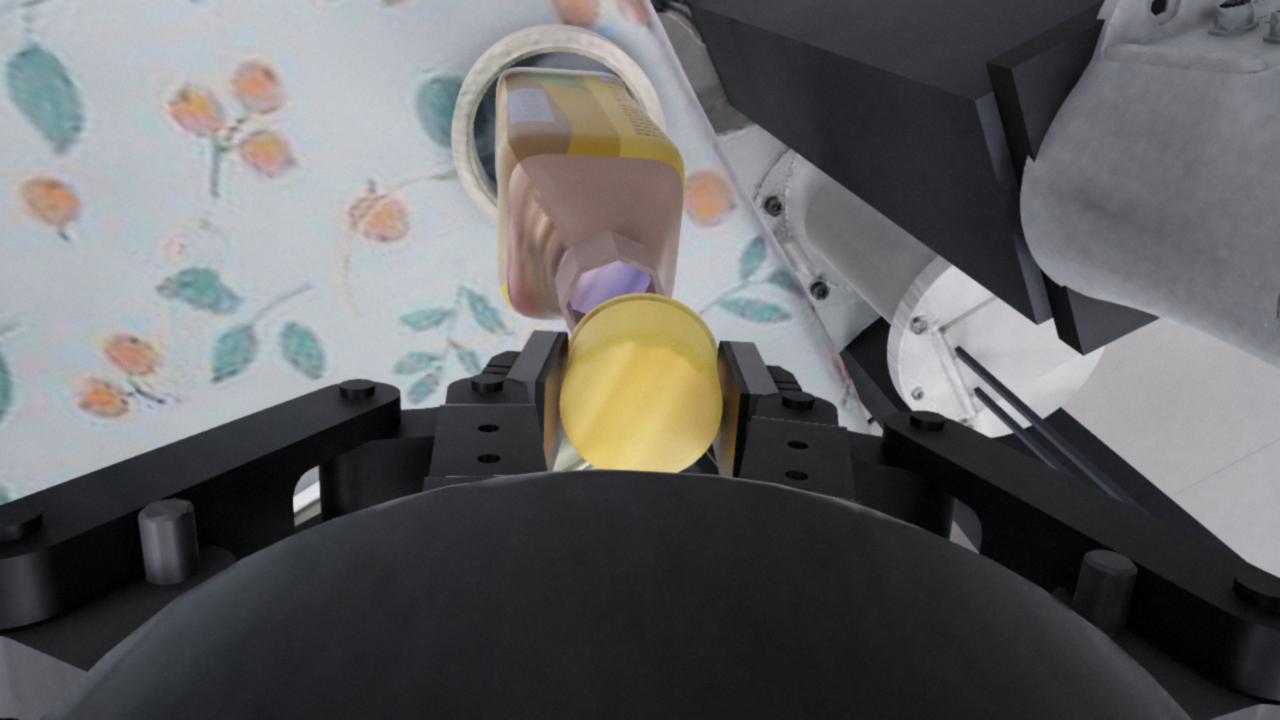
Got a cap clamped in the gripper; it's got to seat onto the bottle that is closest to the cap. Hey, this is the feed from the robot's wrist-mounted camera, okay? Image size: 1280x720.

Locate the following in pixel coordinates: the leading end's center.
(642, 366)

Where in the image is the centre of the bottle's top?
(615, 307)

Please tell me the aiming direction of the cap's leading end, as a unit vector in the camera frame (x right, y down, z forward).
[0.02, -0.38, 0.93]

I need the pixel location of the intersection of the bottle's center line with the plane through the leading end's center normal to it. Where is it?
(634, 367)

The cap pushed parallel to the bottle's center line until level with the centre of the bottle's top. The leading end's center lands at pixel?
(622, 306)

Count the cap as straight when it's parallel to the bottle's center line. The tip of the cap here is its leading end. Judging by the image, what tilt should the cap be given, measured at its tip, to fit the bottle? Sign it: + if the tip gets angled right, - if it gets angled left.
-8°

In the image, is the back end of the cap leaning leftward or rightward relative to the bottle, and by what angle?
Leftward, 8°

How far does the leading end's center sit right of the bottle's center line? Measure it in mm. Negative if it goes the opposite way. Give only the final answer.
+2

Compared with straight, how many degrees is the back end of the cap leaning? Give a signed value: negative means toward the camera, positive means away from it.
-7°

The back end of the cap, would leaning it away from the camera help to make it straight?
Yes
